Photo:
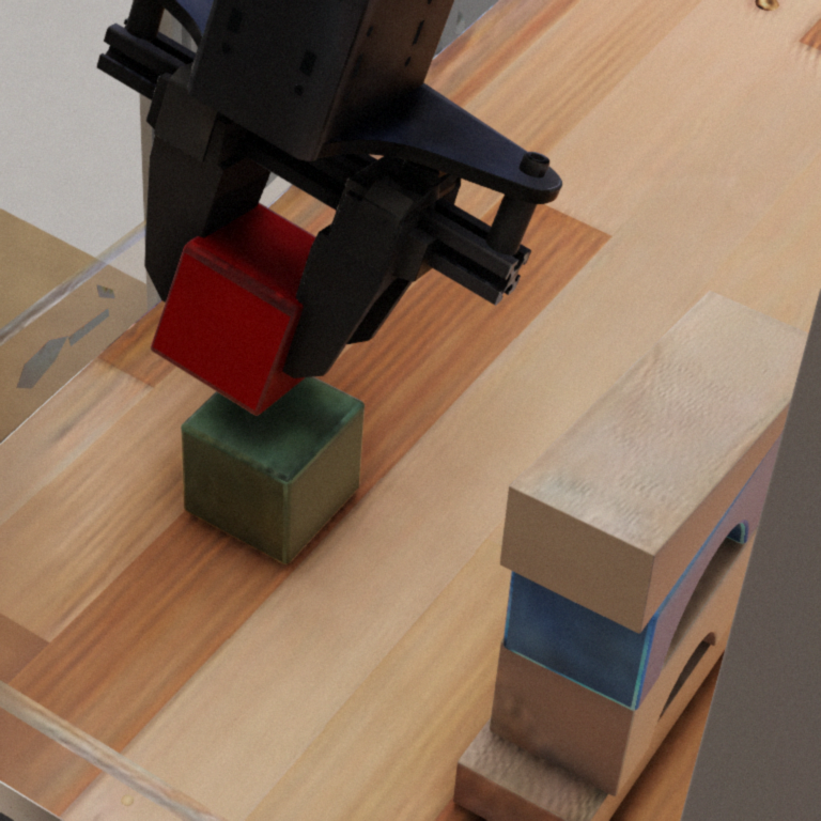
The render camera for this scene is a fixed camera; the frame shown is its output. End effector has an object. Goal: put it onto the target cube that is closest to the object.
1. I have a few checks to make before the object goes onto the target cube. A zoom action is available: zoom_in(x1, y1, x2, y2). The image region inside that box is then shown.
zoom_in(70, 140, 470, 540)
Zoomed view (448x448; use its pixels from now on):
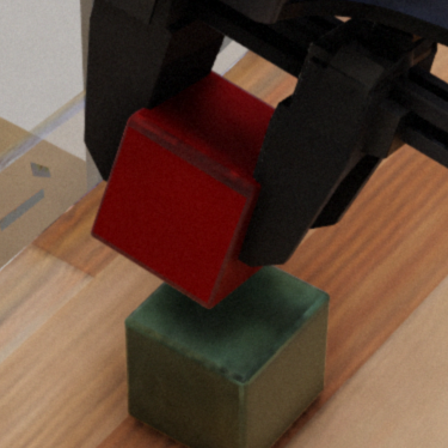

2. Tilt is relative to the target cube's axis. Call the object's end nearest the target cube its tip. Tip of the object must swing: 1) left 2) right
2

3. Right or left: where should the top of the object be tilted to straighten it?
left

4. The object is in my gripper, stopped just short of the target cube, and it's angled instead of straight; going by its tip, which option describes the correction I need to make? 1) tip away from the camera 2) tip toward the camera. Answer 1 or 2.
1

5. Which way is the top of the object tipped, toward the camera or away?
away

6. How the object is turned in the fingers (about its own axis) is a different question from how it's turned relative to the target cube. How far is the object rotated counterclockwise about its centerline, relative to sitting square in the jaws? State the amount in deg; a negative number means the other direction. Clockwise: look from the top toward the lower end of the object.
1

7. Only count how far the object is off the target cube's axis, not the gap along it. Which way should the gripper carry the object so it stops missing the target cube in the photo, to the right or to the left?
It should carry it to the right.

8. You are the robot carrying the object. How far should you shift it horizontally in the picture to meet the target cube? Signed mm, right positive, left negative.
+8.2 mm

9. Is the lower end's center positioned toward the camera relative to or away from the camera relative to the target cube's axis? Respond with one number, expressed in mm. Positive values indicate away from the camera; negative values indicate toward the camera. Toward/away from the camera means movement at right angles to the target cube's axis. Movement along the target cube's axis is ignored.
6.3

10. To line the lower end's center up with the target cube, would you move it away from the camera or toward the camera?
Toward

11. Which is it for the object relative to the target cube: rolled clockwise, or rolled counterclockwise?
Counterclockwise

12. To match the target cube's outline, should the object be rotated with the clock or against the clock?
with
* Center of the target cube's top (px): (228, 305)
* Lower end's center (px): (186, 245)
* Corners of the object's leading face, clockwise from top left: (87, 238), (167, 181), (282, 252), (207, 313)
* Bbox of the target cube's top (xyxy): [120, 230, 333, 384]
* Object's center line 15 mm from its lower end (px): (208, 184)
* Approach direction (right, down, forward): [-0.06, 0.70, 0.71]
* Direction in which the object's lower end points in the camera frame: [-0.33, 0.76, 0.56]
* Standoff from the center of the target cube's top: 10.3 mm
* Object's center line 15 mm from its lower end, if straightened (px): (186, 189)
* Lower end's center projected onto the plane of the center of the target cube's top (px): (186, 282)
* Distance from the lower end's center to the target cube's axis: 10.4 mm
